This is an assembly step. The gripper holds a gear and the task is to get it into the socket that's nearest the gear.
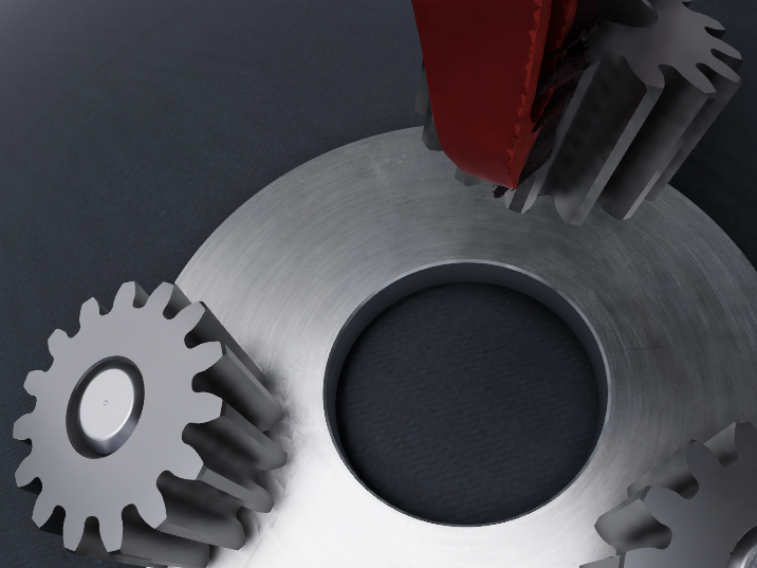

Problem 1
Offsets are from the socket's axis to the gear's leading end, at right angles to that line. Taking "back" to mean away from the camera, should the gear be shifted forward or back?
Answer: forward

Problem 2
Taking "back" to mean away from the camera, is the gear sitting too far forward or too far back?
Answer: too far back

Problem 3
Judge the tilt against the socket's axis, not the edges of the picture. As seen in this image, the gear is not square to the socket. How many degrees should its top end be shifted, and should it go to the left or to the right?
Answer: 11 degrees, to the left

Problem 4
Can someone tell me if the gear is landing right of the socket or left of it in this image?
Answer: It's landing right of it.
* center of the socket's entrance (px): [466, 379]
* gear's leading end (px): [546, 126]
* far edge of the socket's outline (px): [480, 260]
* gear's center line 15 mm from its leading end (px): [577, 54]
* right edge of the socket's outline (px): [609, 391]
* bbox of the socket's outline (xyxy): [326, 261, 608, 523]
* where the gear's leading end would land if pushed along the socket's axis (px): [529, 233]
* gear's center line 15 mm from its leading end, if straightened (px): [558, 50]
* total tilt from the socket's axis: 11°
